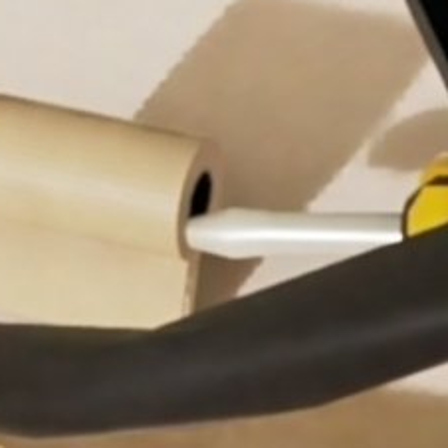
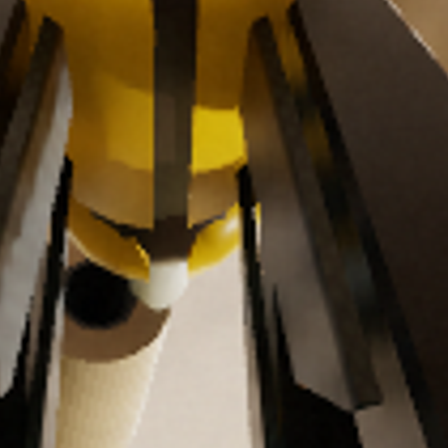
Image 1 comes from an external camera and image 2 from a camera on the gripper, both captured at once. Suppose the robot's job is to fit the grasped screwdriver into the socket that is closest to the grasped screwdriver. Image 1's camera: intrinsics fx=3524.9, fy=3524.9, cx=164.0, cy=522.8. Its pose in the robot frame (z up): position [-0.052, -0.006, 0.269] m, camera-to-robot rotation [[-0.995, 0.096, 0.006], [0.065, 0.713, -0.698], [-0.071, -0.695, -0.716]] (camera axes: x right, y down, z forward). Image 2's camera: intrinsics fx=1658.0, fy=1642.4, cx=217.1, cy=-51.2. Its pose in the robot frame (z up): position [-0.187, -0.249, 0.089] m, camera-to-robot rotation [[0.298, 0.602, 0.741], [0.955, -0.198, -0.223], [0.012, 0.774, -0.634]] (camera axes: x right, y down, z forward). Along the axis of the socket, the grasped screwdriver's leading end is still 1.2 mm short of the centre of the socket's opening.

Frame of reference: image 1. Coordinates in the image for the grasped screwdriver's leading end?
[191, 232]
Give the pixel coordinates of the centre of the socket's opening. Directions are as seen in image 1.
[200, 200]
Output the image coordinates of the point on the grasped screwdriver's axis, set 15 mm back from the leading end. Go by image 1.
[323, 232]
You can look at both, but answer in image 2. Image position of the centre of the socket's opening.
[97, 293]
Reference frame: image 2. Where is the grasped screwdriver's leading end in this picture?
[158, 293]
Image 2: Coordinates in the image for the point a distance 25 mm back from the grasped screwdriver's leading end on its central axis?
[158, 195]
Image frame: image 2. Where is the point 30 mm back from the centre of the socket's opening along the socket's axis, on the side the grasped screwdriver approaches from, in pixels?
[135, 118]
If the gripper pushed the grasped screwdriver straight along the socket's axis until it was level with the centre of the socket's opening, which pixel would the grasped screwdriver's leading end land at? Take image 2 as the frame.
[156, 299]
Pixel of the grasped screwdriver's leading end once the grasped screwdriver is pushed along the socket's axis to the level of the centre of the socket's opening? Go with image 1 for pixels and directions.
[181, 230]
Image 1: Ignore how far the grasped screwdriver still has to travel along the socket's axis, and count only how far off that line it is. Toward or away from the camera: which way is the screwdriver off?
Toward the camera
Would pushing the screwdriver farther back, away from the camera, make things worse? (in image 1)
No
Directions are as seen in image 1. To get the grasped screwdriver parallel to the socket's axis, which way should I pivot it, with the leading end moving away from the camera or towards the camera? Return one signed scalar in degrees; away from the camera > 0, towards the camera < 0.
-1.5
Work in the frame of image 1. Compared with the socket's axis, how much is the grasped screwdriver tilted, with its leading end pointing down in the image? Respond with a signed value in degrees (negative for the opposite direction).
11.8
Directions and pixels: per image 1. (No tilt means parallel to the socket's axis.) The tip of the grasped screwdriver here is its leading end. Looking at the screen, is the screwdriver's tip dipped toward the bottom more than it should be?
Yes
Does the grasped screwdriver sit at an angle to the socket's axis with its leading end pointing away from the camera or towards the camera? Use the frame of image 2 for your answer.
away
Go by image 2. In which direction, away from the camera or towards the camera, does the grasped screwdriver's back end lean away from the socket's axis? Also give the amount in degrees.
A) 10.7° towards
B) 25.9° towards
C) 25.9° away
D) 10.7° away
A
